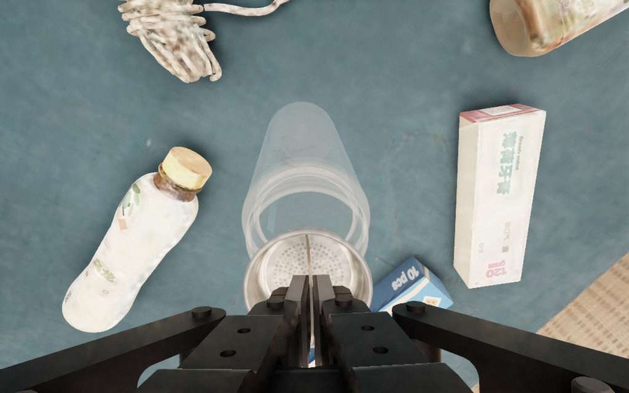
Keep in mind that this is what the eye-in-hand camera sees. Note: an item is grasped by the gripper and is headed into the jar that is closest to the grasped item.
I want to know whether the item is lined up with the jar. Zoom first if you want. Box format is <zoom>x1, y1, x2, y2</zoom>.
<zoom>190, 150, 420, 380</zoom>
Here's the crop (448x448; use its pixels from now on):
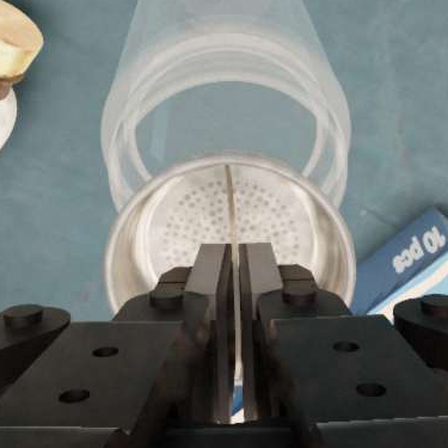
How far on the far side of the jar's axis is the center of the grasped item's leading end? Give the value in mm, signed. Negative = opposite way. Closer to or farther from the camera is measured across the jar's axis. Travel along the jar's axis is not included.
6
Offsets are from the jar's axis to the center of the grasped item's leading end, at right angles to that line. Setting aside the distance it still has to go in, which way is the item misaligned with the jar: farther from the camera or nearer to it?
Farther
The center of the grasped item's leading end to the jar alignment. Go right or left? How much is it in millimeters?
0 mm
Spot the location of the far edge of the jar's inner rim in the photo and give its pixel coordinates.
(234, 268)
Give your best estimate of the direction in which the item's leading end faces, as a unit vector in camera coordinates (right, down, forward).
[0.00, -0.22, 0.98]
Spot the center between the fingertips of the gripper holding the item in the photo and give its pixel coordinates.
(237, 302)
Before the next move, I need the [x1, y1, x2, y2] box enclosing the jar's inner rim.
[119, 83, 337, 267]
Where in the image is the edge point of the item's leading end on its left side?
(136, 247)
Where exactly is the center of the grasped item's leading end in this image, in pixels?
(230, 243)
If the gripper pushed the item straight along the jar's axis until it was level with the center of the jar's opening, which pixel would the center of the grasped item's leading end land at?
(228, 203)
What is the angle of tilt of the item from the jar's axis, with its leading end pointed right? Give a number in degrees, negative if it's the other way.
2
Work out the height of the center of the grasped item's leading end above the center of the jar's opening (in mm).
15
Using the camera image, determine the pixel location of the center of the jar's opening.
(229, 181)
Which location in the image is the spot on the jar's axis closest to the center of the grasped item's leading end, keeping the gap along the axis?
(231, 219)
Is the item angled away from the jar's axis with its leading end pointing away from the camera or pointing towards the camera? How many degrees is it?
13 degrees away
